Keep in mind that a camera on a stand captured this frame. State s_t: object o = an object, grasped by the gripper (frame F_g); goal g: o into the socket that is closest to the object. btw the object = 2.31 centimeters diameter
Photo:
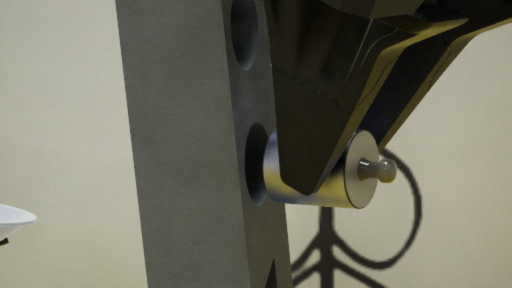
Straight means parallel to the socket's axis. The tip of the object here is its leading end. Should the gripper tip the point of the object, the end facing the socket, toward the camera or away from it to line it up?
Toward the camera

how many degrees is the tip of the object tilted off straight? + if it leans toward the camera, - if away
-11°

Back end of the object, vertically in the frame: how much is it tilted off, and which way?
4°, down

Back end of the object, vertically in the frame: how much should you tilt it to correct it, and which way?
4°, up

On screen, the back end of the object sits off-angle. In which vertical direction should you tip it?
Up

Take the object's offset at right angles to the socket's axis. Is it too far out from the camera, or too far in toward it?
Too far in toward the camera, 2 mm.
